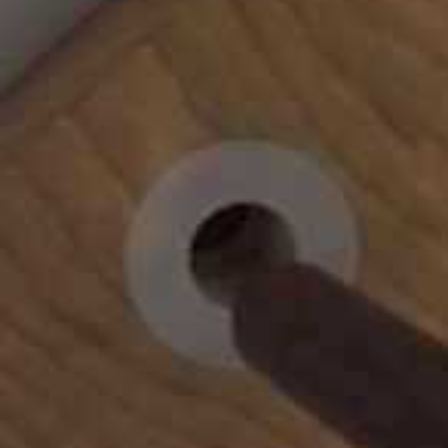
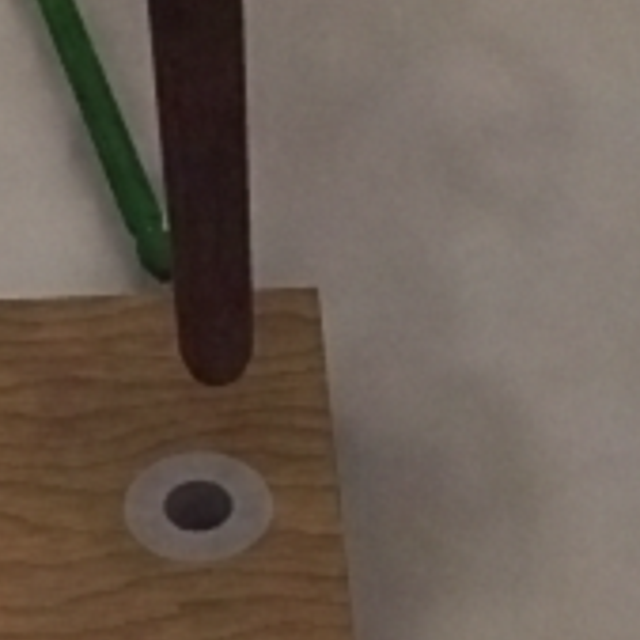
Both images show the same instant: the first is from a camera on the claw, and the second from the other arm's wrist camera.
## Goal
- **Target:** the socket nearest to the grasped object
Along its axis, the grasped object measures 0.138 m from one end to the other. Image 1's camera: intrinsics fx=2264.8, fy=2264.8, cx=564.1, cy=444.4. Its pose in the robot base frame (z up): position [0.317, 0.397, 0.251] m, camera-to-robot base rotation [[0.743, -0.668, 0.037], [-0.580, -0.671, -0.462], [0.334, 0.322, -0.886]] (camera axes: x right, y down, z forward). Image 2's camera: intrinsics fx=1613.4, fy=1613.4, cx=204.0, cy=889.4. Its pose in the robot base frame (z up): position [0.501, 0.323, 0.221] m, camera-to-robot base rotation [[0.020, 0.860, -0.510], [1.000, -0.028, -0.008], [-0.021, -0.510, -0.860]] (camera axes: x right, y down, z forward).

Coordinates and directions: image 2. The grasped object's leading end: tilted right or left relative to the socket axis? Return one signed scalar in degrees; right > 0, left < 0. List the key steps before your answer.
Leading end at [217, 364]
50 mm back along its center line: [199, 66]
If it were straight, that would be at [211, 36]
The difference has a component of 13.0 px left
At about 8.36 px/mm, that's 13.0 / 8.36 = 1.6 mm
Its tail end leans asin(1.6 / 50) = 2° that way, so its leading end points right
So: 2
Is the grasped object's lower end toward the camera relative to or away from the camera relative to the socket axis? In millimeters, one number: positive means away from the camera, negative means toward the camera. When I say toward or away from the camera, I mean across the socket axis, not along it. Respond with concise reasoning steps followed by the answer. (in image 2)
Image 2: leading end at [217, 364], socket at [198, 505]
Image 1: leading end at [276, 312], socket at [243, 256]
Let g be the gap along the axis, d the offset away from image 2's camera, and s the offset to the right in image 2
s ≈ 3.5 mm
In image 2 it looks 20.1 mm out along the axis: 0.7 g + 0.72 d - 0.01 s = 20.1
In image 1 it looks -1.0 mm across the axis (right is positive): -1.0 d - 0.04 s = -1.0
Solving: g = 27.9 mm, d = 0.9 mm
So: 0.9
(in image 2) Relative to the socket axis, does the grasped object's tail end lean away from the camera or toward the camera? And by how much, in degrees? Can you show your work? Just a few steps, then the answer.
Leading end at [217, 364]
50 mm back along its center line: [199, 66]
If it were straight, that would be at [211, 36]
The difference has a component of 26.7 px toward the camera
At about 4.97 px/mm, that's 26.7 / 4.97 = 5.4 mm
Its tail end leans asin(5.4 / 50) = 6° that way, so its leading end points away from the camera
So: toward, 6°
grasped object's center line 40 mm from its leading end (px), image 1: [447, 429]
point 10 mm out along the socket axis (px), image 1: [265, 282]
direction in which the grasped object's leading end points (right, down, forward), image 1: [-0.43, -0.27, 0.86]
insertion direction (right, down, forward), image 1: [-0.33, -0.32, 0.89]
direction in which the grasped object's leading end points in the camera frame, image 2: [0.05, 0.41, 0.91]
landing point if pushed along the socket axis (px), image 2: [219, 501]
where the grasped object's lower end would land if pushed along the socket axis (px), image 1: [215, 237]
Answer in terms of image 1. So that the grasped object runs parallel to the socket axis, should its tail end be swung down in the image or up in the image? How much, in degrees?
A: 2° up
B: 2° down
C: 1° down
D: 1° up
B
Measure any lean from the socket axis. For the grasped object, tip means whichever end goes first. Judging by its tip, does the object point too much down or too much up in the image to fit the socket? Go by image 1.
down
